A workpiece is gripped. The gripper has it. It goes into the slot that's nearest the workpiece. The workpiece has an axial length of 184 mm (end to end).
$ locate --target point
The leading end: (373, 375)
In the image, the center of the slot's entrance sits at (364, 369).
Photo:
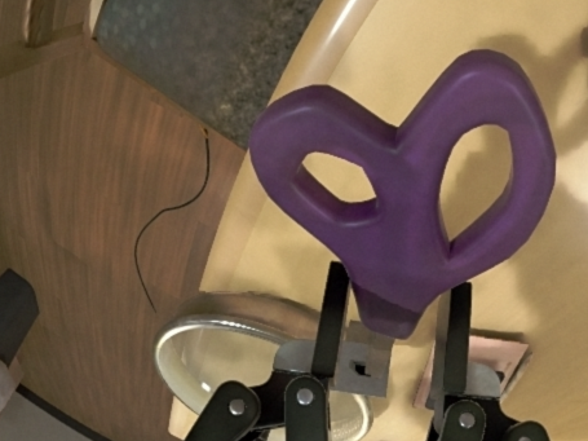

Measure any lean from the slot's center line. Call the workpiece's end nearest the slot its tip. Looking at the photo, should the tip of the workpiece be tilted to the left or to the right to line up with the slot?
To the right.

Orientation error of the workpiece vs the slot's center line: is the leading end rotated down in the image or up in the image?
Down

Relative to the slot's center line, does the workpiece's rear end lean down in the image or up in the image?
Up

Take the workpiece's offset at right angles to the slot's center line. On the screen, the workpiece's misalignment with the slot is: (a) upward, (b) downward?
(b) downward

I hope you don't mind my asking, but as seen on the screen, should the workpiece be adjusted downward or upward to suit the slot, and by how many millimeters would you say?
Upward, 4 mm

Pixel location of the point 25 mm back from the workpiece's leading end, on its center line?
(376, 360)

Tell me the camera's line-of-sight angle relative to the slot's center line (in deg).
4

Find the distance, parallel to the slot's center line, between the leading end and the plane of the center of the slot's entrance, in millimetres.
Hard to tell from nearly end-on: about 0 to 14 mm. A look from the side would help.

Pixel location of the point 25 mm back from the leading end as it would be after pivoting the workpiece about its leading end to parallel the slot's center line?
(372, 373)

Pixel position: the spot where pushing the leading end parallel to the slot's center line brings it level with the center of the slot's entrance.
(374, 376)
